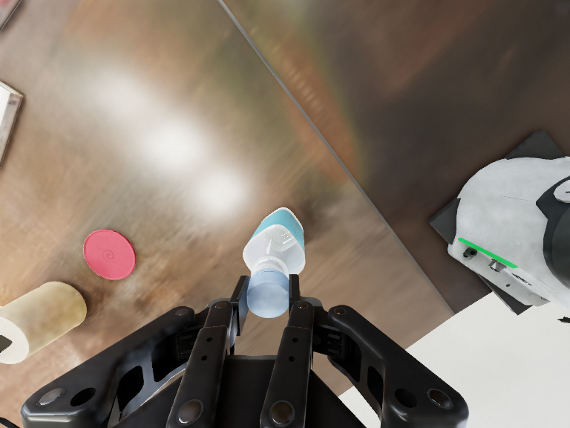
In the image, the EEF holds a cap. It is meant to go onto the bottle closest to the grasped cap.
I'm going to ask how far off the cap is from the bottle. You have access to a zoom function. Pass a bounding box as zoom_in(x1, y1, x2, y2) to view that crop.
zoom_in(230, 230, 330, 330)
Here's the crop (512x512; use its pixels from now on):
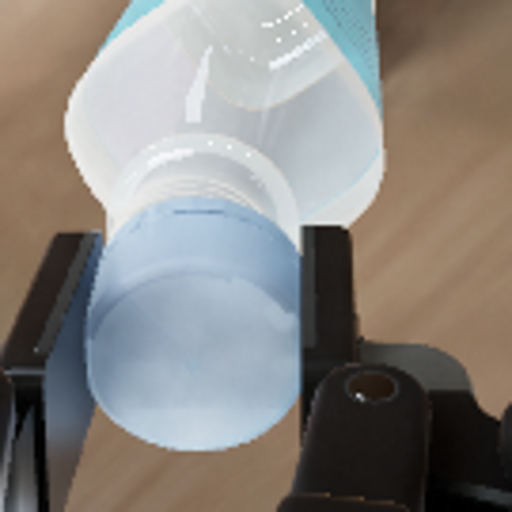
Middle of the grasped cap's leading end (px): [202, 288]
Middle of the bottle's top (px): [188, 278]
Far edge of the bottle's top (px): [168, 354]
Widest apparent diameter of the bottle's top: 177 px
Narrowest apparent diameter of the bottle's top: 157 px
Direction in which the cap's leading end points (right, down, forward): [0.00, -0.31, 0.95]
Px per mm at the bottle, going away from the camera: 5.9
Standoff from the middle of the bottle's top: 7 mm
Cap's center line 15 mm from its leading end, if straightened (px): [187, 350]
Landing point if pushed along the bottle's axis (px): [208, 261]

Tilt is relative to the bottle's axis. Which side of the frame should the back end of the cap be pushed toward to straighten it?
Left

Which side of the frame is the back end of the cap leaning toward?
Right

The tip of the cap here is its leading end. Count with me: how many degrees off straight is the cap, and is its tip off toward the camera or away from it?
4 degrees, toward the camera.

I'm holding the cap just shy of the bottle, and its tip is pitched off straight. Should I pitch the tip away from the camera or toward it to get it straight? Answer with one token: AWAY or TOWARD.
AWAY

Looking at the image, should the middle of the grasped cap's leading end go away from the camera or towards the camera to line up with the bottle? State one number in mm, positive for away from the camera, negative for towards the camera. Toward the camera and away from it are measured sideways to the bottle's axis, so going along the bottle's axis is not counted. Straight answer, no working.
4

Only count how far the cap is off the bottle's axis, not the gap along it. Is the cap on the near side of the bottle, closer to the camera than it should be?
Yes
